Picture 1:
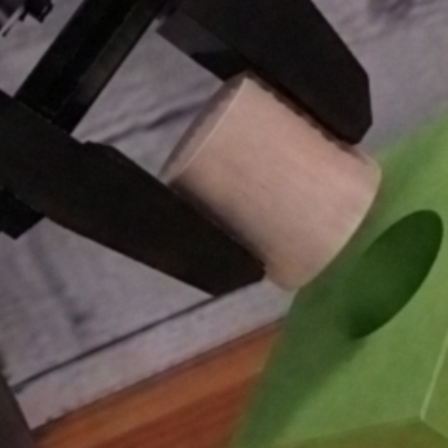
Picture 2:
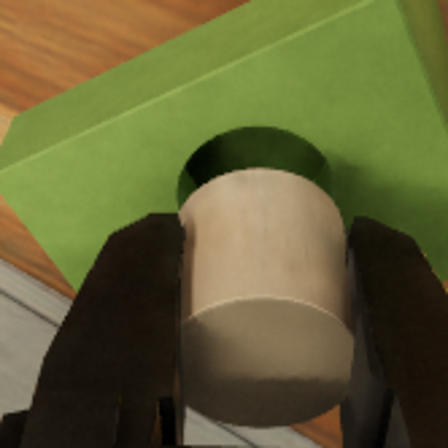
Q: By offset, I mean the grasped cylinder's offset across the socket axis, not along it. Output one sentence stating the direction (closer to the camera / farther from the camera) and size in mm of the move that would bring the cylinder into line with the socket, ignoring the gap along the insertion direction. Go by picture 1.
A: Move it 2.2 mm farther from the camera.

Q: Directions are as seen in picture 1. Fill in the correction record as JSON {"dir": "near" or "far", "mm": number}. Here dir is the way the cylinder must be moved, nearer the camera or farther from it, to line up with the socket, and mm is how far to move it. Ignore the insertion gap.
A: {"dir": "far", "mm": 2.2}

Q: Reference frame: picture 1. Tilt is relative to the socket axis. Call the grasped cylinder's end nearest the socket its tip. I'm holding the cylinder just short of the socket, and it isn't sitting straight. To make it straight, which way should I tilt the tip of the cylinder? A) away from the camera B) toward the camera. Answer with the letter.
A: A

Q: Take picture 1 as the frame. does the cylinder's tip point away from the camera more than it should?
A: no
